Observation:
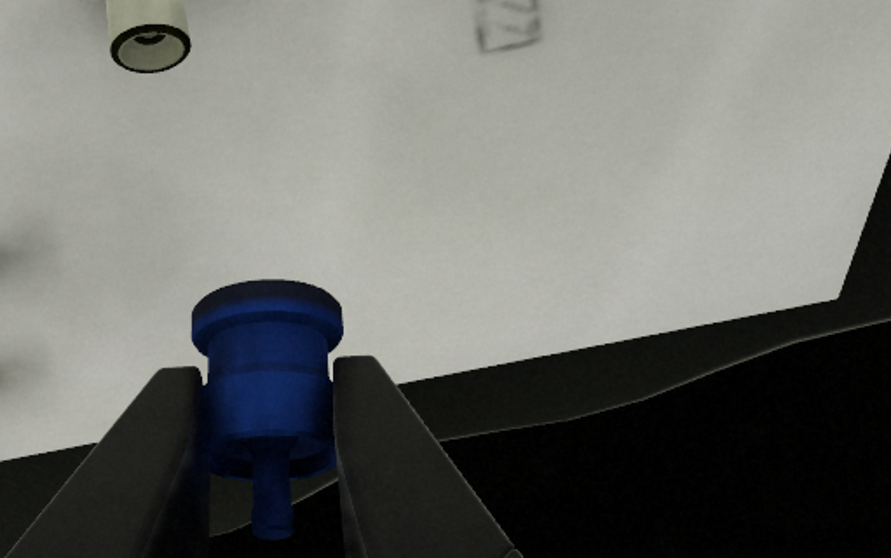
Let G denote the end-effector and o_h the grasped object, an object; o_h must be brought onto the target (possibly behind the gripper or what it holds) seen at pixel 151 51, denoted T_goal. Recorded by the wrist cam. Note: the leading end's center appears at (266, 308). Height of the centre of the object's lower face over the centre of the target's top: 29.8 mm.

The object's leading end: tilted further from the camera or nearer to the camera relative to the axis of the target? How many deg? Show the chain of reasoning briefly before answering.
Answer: Leading end at (266, 308)
20 mm back along its center line: (271, 507)
If it were straight, that would be at (297, 503)
The difference has a component of 1.5 px further from the camera
At about 3.76 px/mm, that's 1.5 / 3.76 = 0.4 mm
Its tail end leans asin(0.4 / 20) = 1° that way, so its leading end points nearer to the camera
So: 1° nearer

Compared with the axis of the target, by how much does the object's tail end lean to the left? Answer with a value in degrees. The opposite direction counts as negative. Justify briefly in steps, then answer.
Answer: Leading end at (266, 308)
20 mm back along its center line: (271, 507)
If it were straight, that would be at (297, 503)
The difference has a component of 26.2 px to the left
At about 10.94 px/mm, that's 26.2 / 10.94 = 2.4 mm
Its tail end leans asin(2.4 / 20) = 7° that way, so its leading end points to the right
So: 7

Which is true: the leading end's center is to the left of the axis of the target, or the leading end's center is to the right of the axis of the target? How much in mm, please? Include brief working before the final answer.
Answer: Leading end at (266, 308), target at (151, 51)
Gap along the axis ≈ 29.8 mm
Pushed straight on, it lands at (228, 64)
Its miss has a component of 74.3 px to the right
Scale that way ≈ 9.3 px/mm
Offset = 74.3 / 9.3 = 8.0 mm
So: 8.0 mm right

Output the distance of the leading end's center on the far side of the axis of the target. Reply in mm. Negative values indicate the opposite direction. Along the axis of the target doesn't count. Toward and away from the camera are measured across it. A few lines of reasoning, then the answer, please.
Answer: Leading end at (266, 308), target at (151, 51)
Gap along the axis ≈ 29.8 mm
Pushed straight on, it lands at (228, 64)
Its miss has a component of 22.6 px further from the camera
Scale that way ≈ 5.44 px/mm
Offset = 22.6 / 5.44 = 4.2 mm
So: 4.2

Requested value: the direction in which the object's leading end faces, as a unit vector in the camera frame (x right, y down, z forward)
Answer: [-0.02, -0.84, 0.54]

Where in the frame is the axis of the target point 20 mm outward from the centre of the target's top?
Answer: (171, 213)

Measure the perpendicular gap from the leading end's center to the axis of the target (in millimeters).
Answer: 9.0
